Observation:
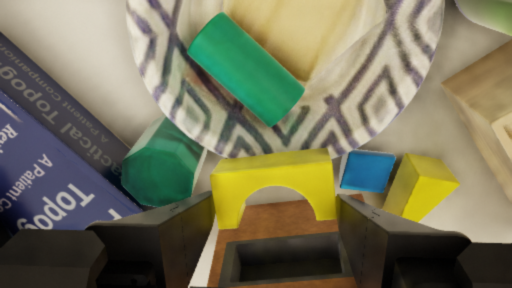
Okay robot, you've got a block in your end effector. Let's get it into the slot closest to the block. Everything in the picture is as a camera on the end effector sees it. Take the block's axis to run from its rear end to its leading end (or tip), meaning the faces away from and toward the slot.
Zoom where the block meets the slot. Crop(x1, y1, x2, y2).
crop(210, 78, 420, 288)
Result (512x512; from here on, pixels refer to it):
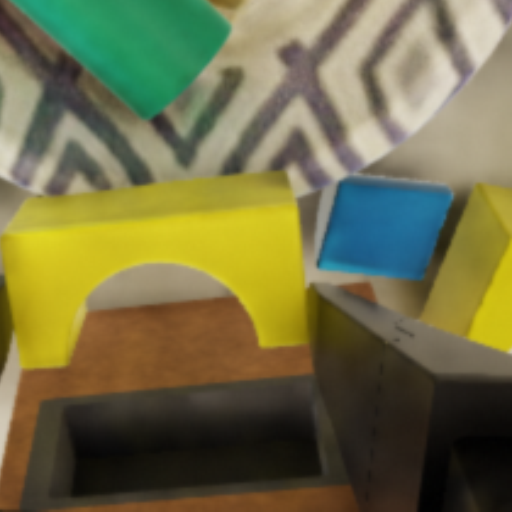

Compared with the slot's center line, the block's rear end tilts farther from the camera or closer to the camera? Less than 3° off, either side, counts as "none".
Farther

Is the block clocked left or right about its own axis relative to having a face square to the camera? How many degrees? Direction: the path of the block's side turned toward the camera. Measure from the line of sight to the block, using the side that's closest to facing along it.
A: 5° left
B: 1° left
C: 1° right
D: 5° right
A

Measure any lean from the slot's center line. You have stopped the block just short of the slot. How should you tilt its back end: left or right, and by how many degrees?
Left, 2°

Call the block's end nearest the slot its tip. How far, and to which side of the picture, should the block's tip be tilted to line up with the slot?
2° to the right

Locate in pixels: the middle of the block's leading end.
(166, 330)

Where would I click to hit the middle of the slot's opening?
(185, 438)

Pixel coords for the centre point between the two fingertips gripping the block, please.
(168, 293)

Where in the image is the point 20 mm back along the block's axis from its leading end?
(155, 244)

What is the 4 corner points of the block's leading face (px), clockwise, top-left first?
(43, 316), (298, 292), (313, 347), (20, 372)

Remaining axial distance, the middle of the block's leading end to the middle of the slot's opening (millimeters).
30 mm

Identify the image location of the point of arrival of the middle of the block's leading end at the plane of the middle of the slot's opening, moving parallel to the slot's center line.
(184, 436)

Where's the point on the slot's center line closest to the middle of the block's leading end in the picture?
(168, 332)
